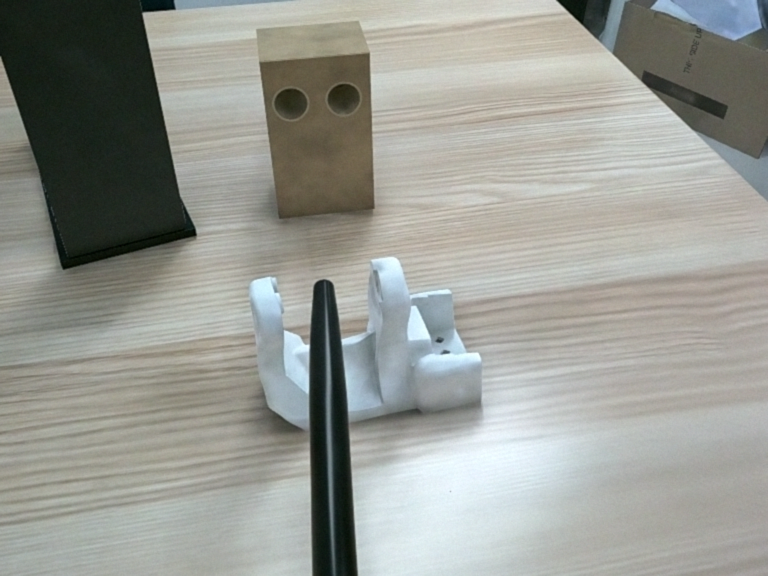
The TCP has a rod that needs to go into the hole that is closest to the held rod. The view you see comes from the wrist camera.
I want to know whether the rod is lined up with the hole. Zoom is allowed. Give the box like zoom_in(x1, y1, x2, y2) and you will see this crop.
zoom_in(120, 80, 500, 460)
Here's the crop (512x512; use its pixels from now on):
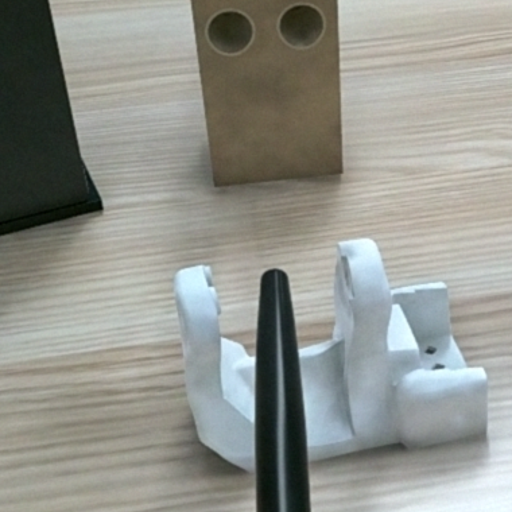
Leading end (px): [274, 274]
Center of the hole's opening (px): [230, 32]
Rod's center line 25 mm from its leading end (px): [277, 349]
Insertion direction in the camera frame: [-0.16, -0.63, 0.76]
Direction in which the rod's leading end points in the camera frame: [-0.08, -0.72, 0.69]
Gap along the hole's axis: 135.4 mm
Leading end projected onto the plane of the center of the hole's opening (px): [236, 32]
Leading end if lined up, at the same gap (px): [266, 275]
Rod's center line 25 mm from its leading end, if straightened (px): [284, 341]
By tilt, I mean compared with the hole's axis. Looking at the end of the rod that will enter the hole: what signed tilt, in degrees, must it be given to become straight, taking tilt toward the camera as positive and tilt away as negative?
-6°
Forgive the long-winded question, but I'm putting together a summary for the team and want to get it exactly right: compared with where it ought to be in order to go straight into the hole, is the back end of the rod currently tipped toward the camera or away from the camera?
Away
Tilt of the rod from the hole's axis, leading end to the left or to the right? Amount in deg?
Right, 5°
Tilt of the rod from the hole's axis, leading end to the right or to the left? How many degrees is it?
Right, 5°
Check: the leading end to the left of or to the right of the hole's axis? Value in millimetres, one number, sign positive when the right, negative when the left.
+2.0
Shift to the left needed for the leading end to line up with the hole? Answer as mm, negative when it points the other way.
+2.0
